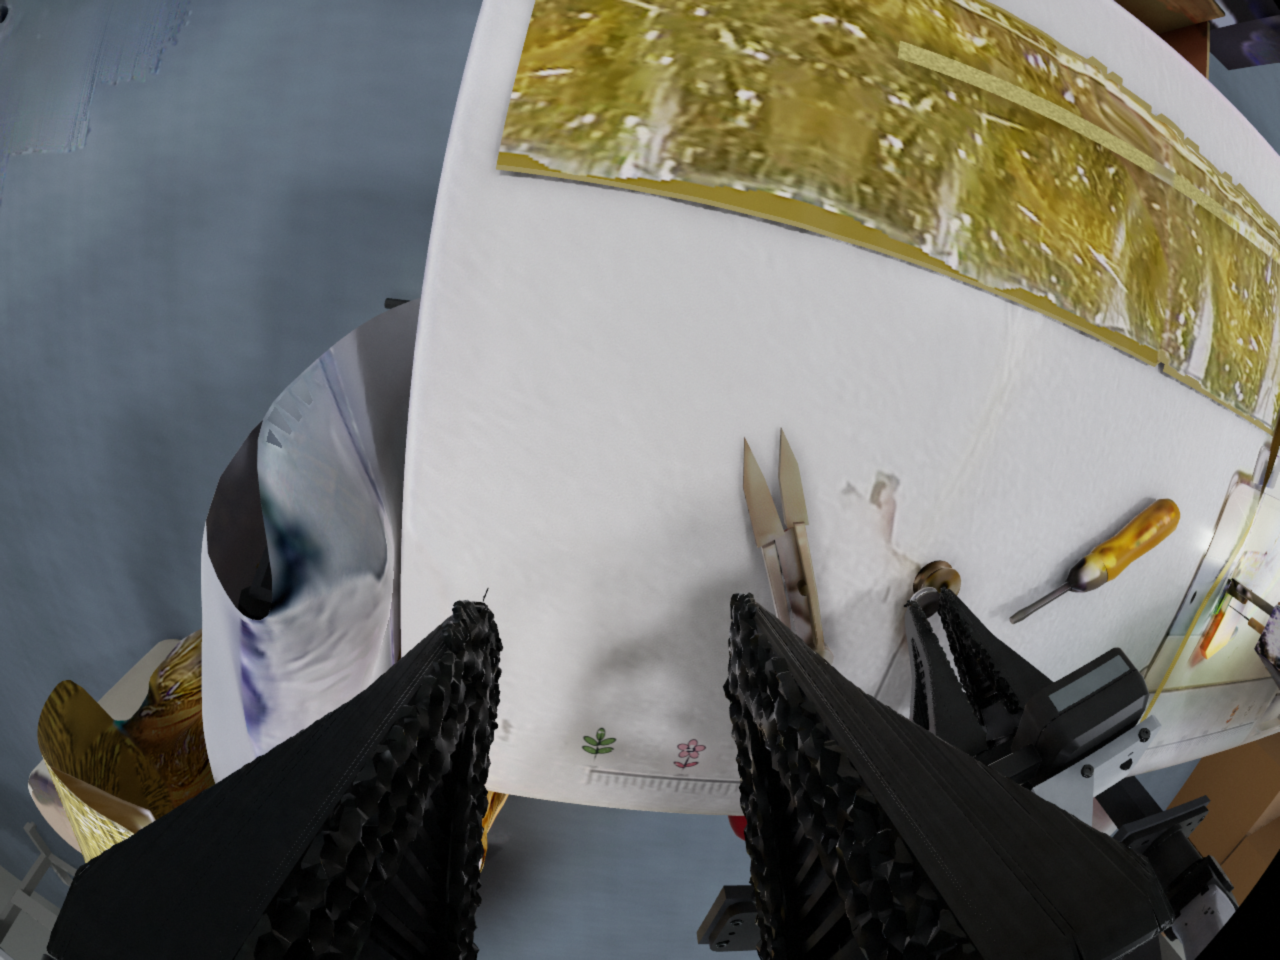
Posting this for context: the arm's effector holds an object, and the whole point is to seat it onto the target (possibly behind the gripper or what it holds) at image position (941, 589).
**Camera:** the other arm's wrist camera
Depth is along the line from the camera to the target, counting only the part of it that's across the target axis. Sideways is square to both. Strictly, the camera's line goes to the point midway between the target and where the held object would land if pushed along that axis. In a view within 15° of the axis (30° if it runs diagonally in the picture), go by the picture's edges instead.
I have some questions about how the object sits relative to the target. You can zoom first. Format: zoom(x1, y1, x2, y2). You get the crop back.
zoom(840, 510, 1000, 670)
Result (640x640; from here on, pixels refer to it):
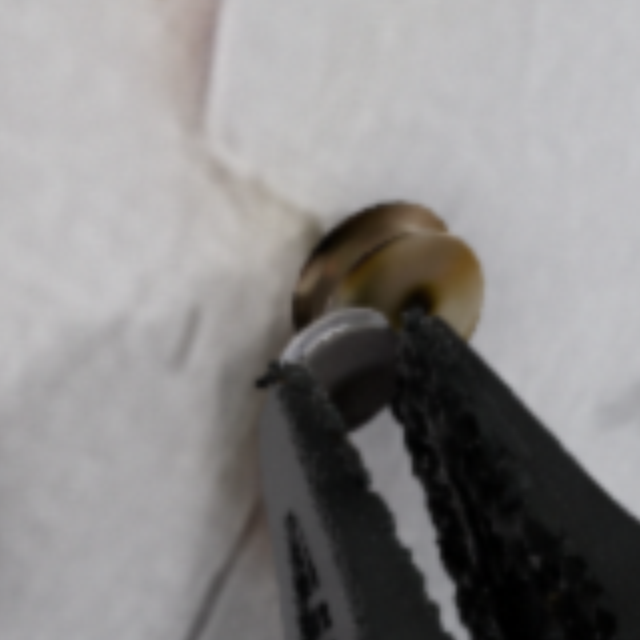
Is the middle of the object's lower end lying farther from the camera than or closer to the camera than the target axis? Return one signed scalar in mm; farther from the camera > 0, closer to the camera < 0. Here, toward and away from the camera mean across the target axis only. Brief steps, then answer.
Leading end at (331, 364), target at (404, 318)
Gap along the axis ≈ 3.0 mm
Pushed straight on, it lands at (321, 352)
Its miss has a component of 33.2 px closer to the camera
Scale that way ≈ 5.84 px/mm
Offset = 33.2 / 5.84 = 5.7 mm
Final answer: -5.7
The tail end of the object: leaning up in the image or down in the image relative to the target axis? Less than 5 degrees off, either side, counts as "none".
none
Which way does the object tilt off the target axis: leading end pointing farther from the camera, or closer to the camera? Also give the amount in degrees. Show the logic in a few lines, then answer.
Leading end at (331, 364)
10 mm back along its center line: (369, 415)
If it were straight, that would be at (368, 407)
The difference has a component of 6.5 px farther from the camera
At about 5.9 px/mm, that's 6.5 / 5.9 = 1.1 mm
Its tail end leans asin(1.1 / 10) = 6° that way, so its leading end points closer to the camera
Final answer: Closer, 6 degrees
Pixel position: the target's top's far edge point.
(447, 369)
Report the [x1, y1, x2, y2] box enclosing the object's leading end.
[270, 306, 391, 420]
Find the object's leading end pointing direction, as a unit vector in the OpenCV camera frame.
[-0.08, -0.44, 0.89]
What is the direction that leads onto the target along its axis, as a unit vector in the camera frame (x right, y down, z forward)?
[-0.04, -0.34, 0.94]
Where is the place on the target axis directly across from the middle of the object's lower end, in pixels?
(415, 330)
